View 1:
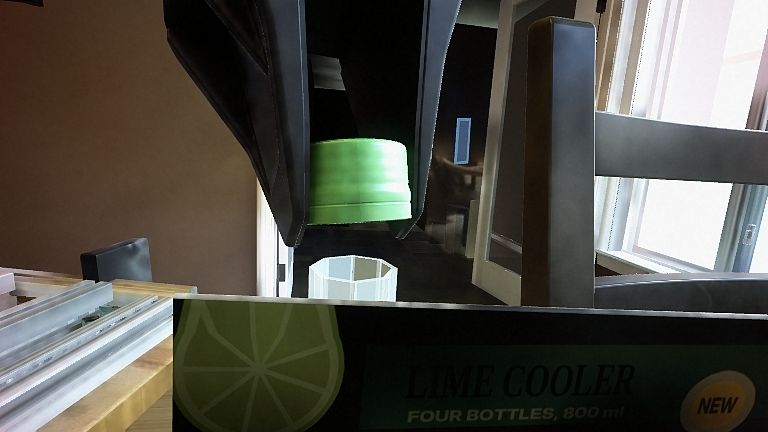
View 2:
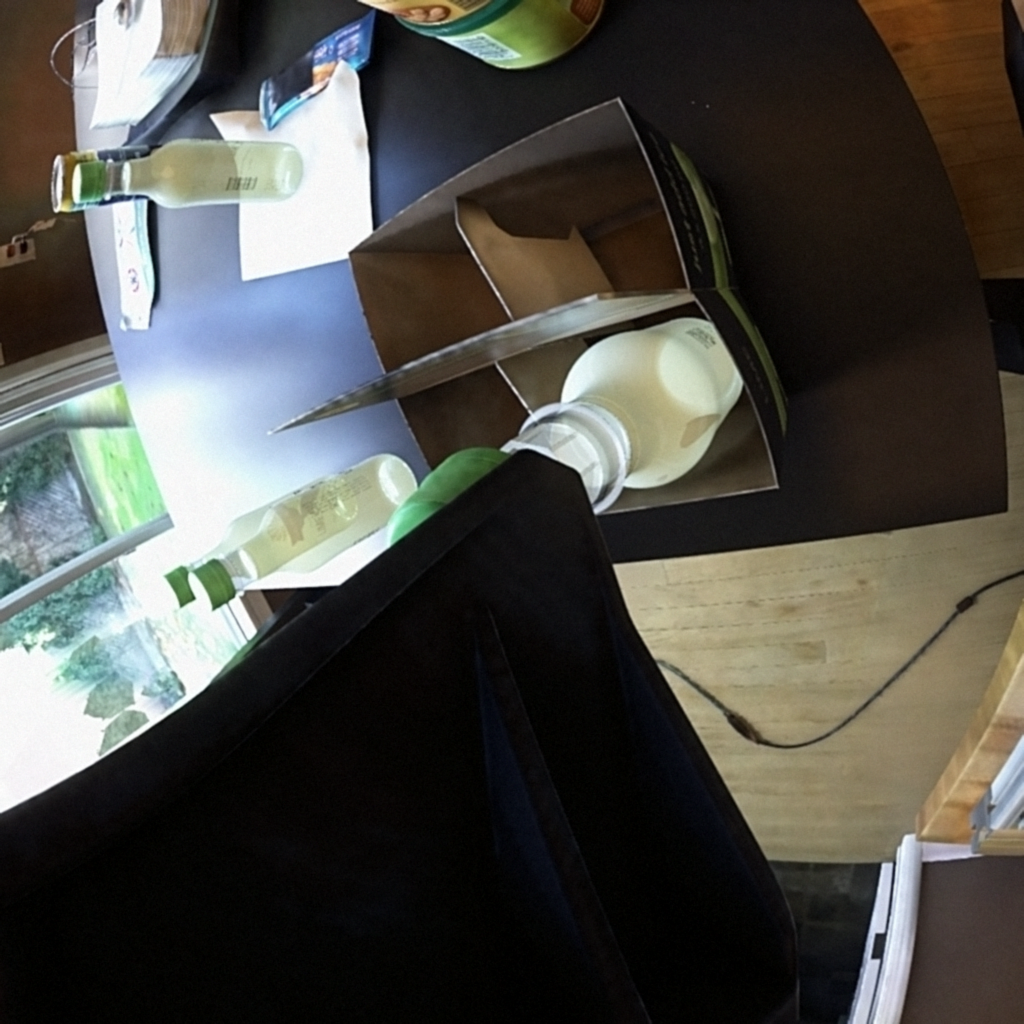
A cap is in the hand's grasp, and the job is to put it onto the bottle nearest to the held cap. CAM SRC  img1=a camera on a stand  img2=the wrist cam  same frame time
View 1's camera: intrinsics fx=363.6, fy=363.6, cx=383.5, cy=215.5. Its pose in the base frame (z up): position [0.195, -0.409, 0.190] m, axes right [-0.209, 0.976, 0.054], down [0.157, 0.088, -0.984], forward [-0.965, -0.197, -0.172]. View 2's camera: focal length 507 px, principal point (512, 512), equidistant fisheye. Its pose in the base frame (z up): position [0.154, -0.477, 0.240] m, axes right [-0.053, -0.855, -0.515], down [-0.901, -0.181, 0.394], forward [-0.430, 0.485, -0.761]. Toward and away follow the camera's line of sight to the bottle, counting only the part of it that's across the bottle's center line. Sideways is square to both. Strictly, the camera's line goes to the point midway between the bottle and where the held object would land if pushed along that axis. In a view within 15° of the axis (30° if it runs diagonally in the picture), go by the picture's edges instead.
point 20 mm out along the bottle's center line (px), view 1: (357, 182)
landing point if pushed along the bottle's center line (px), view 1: (353, 267)
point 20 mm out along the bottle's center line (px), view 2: (466, 536)
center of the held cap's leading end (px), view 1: (355, 221)
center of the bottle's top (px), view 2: (527, 491)
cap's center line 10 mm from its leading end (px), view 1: (353, 177)
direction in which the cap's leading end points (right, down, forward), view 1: [0.05, 1.00, 0.02]
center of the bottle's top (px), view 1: (353, 267)
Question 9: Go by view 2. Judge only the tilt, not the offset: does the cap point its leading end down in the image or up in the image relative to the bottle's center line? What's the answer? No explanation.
up
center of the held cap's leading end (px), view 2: (496, 513)
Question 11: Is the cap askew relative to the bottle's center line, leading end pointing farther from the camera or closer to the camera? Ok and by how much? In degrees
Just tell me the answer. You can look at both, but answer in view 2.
1° farther
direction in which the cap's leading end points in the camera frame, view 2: [0.39, -0.53, 0.76]
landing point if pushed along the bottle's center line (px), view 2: (528, 490)
